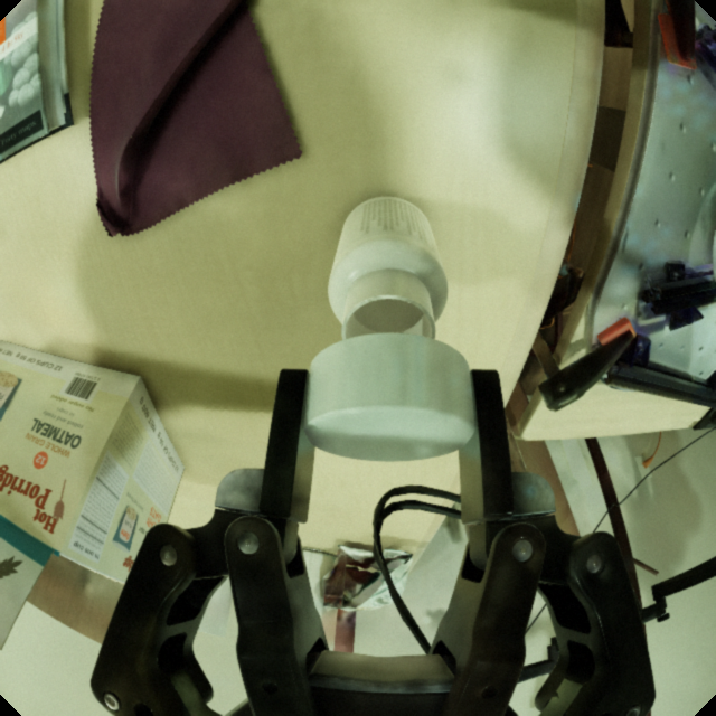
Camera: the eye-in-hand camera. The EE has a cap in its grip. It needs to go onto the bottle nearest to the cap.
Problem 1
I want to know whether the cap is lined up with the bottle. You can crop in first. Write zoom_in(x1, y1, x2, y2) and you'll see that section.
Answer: zoom_in(170, 190, 480, 500)
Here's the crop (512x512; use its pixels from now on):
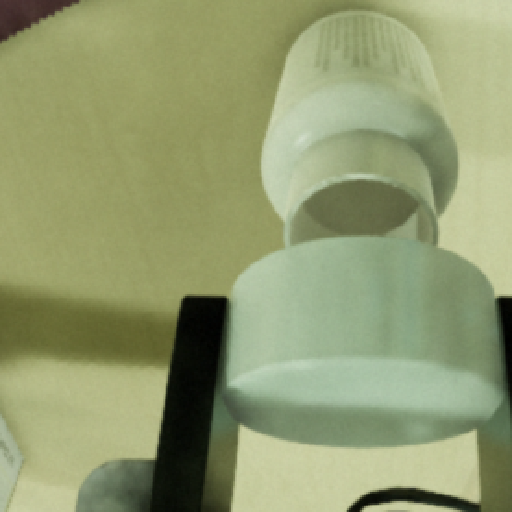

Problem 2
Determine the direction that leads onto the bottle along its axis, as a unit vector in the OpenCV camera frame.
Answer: [0.06, -0.69, 0.72]

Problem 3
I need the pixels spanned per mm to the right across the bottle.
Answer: 4.6

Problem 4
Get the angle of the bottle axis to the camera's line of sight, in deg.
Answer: 39.8°

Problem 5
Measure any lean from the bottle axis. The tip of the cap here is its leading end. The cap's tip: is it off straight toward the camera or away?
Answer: Toward, by 15.2°.

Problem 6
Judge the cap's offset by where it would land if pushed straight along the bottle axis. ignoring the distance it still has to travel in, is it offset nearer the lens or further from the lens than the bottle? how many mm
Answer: nearer the lens, 8.8 mm

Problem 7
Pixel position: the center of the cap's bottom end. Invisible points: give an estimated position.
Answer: x=362, y=310

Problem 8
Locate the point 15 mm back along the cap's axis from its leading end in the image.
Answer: x=362, y=395

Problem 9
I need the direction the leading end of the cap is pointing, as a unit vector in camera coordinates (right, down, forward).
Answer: [0.05, -0.86, 0.52]

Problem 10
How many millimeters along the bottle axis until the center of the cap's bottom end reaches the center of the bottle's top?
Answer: 29.2 mm

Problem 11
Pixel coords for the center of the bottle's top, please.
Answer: x=361, y=239

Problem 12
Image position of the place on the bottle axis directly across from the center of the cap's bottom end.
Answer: x=361, y=344
